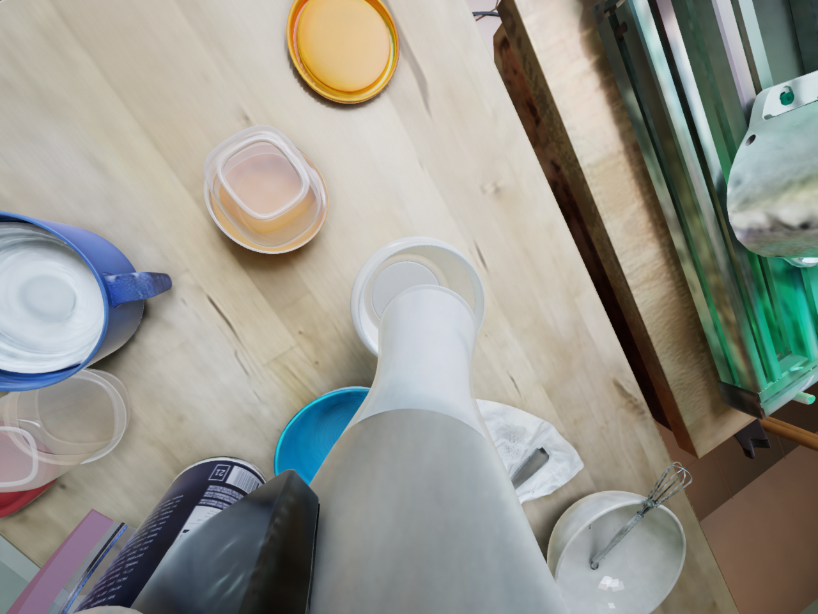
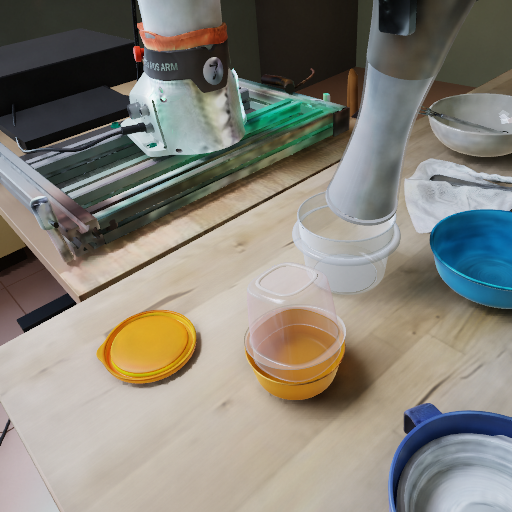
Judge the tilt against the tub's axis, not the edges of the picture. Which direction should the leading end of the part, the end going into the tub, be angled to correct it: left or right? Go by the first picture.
left

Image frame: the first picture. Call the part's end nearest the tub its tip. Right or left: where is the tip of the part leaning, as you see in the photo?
right

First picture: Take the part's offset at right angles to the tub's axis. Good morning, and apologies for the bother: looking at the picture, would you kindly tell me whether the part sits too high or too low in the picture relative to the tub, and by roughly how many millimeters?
Too low, by 13 mm

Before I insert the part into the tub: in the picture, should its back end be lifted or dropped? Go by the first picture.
Lifted

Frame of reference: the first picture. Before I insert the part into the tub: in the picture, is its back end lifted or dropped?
Dropped
